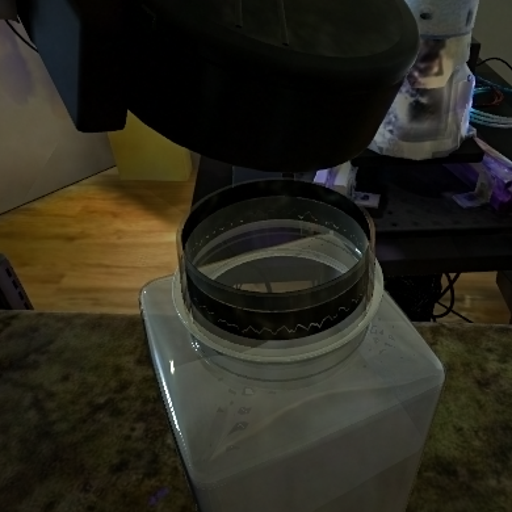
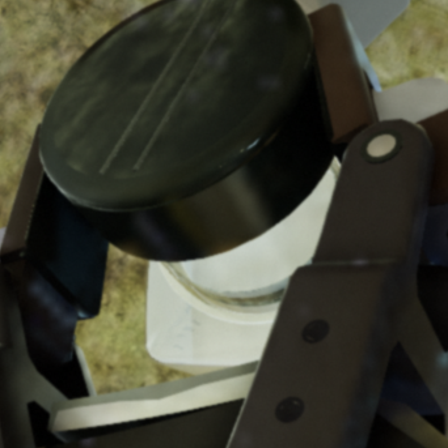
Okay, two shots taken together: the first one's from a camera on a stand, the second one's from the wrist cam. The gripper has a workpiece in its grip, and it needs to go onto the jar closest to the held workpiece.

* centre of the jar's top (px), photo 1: (276, 227)
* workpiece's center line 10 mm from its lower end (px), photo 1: (260, 25)
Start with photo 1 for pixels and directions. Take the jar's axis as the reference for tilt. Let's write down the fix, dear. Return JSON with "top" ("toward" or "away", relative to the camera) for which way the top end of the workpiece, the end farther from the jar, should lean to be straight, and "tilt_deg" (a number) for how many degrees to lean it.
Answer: {"top": "away", "tilt_deg": 14}
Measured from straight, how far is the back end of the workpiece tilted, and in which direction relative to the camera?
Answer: 14°, toward the camera
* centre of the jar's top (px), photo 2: (239, 199)
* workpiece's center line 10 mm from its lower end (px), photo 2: (188, 110)
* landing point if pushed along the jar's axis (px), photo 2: (255, 204)
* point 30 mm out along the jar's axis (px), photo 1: (271, 109)
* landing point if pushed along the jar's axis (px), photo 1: (260, 228)
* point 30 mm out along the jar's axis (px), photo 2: (203, 153)
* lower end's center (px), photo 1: (248, 74)
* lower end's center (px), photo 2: (211, 144)
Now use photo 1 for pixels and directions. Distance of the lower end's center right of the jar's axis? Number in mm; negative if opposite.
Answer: -4.1
